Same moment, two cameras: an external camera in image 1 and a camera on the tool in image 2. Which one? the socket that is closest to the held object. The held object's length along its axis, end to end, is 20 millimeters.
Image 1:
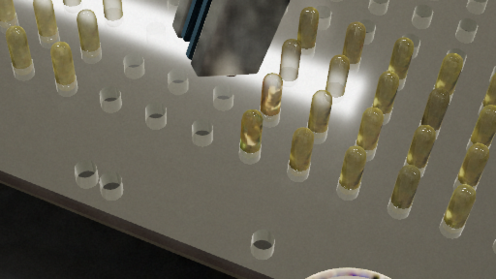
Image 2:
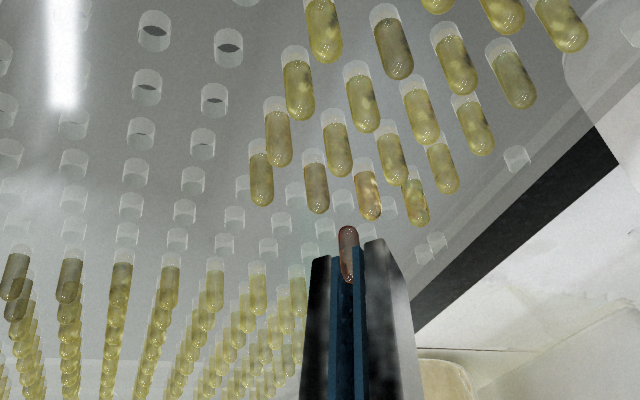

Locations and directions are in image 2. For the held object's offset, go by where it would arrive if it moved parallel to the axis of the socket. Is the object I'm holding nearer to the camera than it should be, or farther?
It's nearer than it should be.
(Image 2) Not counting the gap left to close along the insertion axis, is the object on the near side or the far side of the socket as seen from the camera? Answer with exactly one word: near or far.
near
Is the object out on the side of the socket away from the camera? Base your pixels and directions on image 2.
No
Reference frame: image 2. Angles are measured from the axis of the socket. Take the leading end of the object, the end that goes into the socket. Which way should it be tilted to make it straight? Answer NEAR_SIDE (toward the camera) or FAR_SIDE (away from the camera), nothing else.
NEAR_SIDE
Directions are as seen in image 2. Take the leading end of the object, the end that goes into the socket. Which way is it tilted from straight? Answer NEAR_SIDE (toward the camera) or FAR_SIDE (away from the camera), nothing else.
FAR_SIDE
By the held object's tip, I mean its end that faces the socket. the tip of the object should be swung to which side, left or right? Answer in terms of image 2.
left
